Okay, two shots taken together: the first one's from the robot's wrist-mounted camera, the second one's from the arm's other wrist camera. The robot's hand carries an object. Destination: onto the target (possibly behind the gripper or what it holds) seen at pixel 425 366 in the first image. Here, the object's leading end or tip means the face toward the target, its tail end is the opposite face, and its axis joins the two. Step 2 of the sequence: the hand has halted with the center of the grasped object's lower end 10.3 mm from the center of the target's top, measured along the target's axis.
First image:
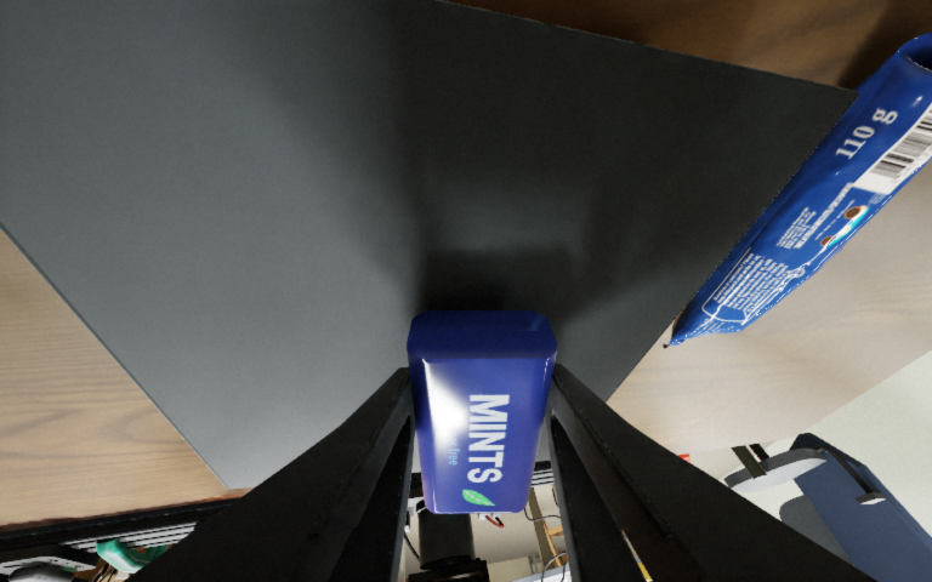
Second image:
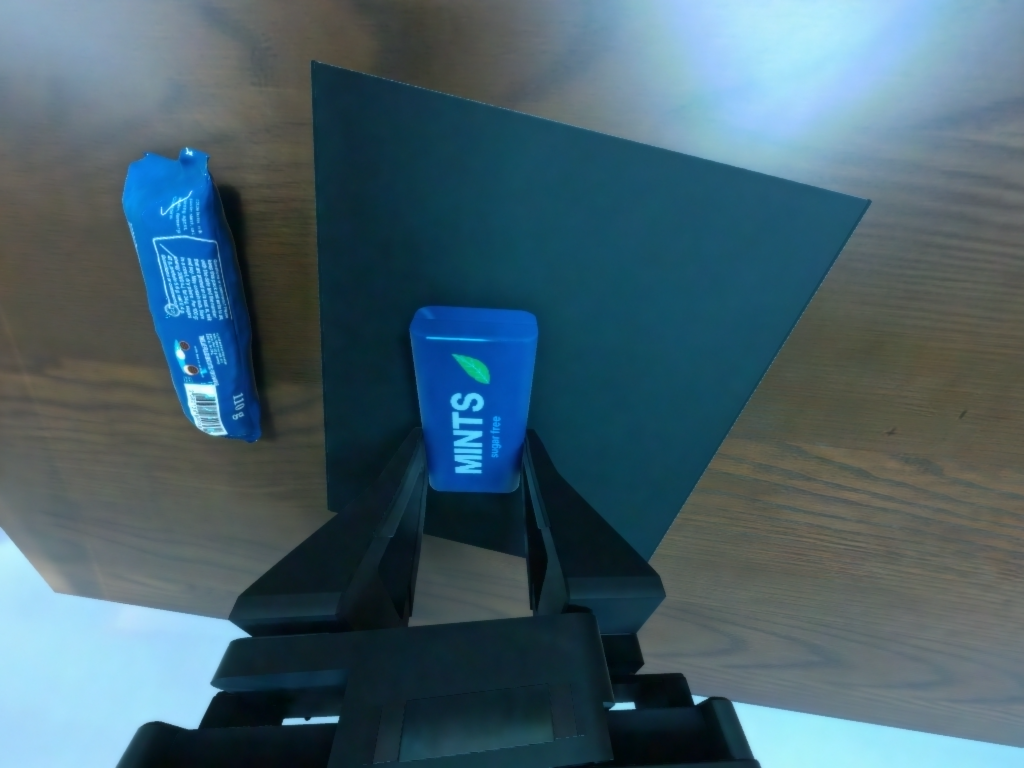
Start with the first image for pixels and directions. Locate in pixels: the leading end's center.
(476, 396)
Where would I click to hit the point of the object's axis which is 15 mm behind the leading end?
(478, 433)
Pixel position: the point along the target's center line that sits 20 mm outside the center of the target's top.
(428, 418)
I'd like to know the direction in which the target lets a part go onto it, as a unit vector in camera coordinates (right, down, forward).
[-0.14, -0.66, 0.74]
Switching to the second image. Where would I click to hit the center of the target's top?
(520, 401)
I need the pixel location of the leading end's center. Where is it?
(477, 393)
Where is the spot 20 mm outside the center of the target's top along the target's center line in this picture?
(516, 425)
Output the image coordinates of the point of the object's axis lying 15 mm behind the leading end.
(474, 418)
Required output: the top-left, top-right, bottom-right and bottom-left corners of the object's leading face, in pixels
(425, 303), (529, 309), (513, 456), (439, 453)
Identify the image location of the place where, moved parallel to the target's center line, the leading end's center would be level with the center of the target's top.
(481, 382)
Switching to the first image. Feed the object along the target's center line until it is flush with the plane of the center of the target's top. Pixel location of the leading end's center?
(472, 372)
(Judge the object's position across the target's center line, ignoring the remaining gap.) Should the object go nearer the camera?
Yes
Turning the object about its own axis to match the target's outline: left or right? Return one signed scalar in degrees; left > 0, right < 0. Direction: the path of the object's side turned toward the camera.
-8
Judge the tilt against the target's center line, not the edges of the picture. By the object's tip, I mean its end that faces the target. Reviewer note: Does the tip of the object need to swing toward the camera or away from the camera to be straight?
The tip needs to swing 12° toward the camera.
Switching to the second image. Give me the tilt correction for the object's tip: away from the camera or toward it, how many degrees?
Away from the camera, 10°
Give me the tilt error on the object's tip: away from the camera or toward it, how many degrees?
Toward the camera, 10°
